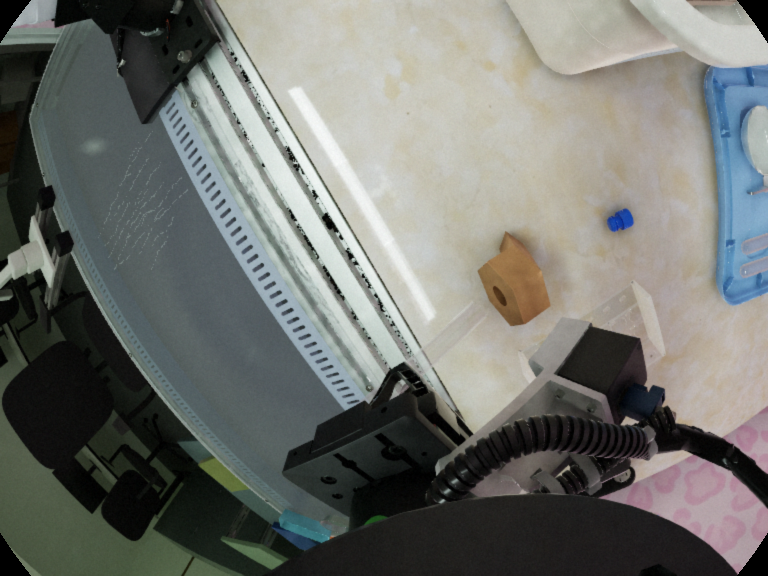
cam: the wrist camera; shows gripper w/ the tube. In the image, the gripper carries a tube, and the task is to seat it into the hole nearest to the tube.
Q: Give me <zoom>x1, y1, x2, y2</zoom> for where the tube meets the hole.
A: <zoom>400, 270, 540, 410</zoom>
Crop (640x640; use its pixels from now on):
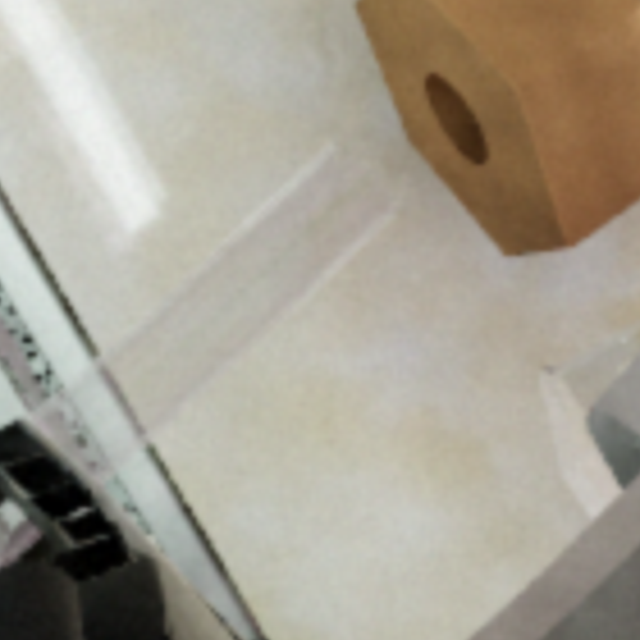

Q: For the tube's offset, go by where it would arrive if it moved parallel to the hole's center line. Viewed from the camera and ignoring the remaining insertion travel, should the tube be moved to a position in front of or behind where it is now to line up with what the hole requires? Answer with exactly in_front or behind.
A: in_front

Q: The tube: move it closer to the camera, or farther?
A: Closer

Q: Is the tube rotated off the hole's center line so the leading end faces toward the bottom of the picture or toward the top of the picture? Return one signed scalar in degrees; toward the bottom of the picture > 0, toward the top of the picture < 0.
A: -11.0

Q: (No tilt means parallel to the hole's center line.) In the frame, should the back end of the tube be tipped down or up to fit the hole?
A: up

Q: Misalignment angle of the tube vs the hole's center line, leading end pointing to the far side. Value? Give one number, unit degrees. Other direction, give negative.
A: 0.6
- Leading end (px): (362, 178)
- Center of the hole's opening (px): (456, 119)
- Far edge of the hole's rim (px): (442, 128)
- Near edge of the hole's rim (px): (471, 109)
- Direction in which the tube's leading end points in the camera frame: [0.75, -0.65, 0.08]
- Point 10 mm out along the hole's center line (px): (404, 153)
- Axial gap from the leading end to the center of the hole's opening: 16.8 mm
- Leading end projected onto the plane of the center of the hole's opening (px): (450, 122)
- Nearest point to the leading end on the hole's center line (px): (367, 176)
